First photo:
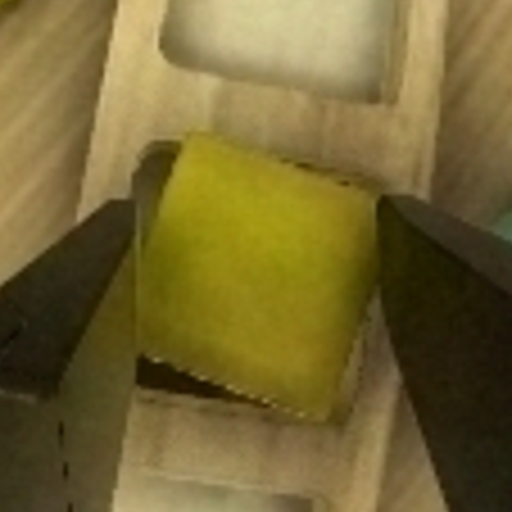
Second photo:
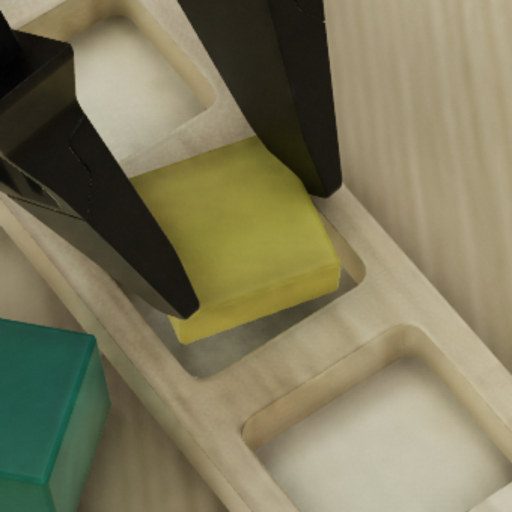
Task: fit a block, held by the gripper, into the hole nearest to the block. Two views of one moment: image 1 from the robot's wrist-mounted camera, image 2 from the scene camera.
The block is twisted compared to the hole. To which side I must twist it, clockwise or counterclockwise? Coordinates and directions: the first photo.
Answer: Counterclockwise

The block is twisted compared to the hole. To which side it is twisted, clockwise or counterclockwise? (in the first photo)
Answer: Clockwise

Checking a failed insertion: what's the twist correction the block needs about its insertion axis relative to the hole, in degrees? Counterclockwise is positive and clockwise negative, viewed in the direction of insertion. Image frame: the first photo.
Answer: 12°

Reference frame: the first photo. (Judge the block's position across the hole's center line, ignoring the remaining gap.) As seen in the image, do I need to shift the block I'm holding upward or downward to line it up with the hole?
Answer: downward

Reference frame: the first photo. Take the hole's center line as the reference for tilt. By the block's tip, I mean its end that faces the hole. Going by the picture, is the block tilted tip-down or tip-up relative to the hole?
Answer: tip-down

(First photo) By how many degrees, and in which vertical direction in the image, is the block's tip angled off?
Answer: 8° down

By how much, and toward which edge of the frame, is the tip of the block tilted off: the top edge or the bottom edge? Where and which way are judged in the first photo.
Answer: 8° toward the bottom edge

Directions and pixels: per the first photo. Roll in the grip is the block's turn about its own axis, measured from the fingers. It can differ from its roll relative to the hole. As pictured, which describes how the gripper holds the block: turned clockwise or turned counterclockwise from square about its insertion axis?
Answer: It's held turned clockwise from square.
